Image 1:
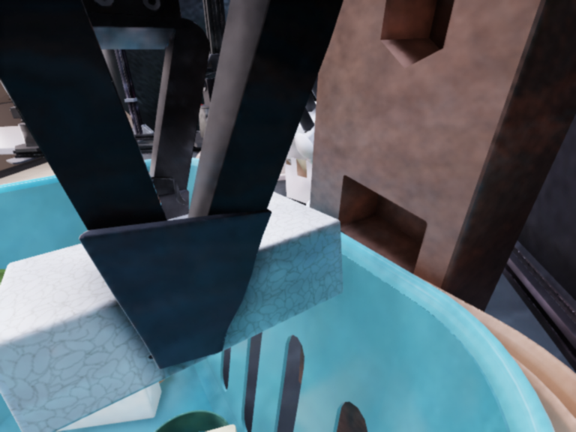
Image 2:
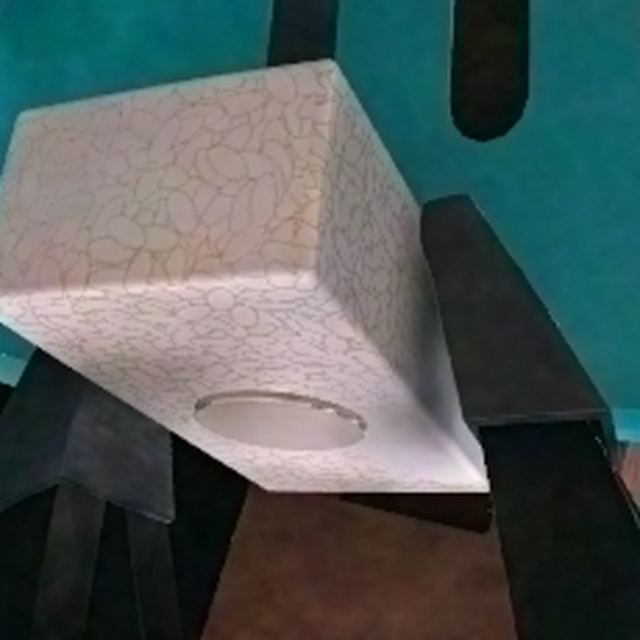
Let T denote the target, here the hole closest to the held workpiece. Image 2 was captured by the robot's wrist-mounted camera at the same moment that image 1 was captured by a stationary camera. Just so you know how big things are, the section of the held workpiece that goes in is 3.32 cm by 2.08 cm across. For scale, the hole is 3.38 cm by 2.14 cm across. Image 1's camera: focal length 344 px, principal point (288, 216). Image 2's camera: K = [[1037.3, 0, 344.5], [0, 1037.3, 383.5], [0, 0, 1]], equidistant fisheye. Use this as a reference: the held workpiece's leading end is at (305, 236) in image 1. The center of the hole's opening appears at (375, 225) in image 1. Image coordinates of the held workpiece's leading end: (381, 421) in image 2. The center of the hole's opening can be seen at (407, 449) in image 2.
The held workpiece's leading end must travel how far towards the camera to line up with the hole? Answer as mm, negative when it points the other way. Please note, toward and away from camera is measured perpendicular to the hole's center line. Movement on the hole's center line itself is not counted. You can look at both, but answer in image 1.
2
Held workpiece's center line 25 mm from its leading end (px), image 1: (223, 266)
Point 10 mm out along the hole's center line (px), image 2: (389, 432)

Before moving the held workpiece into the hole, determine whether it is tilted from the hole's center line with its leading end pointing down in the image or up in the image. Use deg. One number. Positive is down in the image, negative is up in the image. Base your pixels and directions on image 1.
0
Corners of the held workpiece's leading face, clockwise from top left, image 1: (273, 190), (342, 219), (345, 293), (279, 249)
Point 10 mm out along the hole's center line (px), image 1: (350, 234)
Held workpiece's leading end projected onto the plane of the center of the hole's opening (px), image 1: (367, 214)
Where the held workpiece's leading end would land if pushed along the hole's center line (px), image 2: (426, 465)
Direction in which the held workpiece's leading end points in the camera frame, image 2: [0.33, 0.33, 0.88]

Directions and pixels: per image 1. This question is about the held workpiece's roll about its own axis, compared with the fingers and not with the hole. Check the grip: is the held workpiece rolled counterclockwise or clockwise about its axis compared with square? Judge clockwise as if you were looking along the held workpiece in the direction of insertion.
Clockwise

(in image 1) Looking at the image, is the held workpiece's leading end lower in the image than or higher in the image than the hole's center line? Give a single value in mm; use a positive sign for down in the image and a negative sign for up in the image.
-4
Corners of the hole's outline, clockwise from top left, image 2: (333, 371), (521, 407), (487, 535), (296, 489)

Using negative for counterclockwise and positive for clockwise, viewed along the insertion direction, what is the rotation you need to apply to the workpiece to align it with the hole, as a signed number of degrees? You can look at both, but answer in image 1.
+12°
